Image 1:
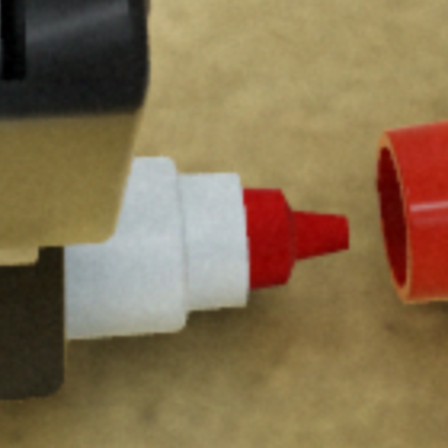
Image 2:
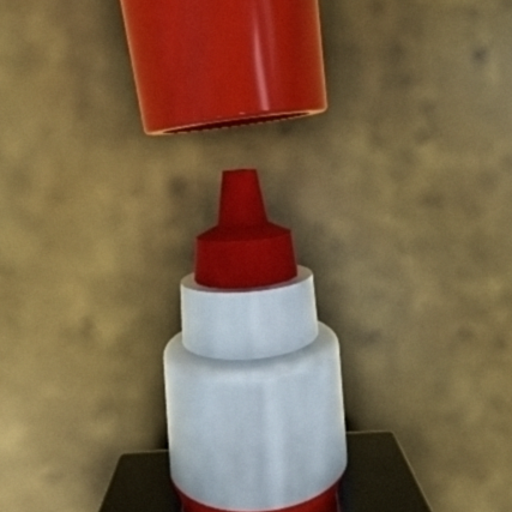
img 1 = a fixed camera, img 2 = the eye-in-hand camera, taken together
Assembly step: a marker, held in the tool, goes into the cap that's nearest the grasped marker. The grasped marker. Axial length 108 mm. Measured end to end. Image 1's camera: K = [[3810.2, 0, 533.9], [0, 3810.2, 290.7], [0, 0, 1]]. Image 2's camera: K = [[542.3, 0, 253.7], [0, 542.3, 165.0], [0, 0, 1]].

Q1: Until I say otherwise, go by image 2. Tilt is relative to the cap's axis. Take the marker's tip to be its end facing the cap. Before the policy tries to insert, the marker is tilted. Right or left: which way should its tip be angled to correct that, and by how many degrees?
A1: Left, 4 degrees

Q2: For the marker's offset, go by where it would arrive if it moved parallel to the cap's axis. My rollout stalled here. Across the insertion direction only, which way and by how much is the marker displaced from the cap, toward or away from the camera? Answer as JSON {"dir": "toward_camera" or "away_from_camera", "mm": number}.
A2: {"dir": "away_from_camera", "mm": 1.7}

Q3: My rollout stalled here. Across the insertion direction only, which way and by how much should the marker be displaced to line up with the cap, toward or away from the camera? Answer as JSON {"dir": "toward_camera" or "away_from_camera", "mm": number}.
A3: {"dir": "toward_camera", "mm": 1.7}
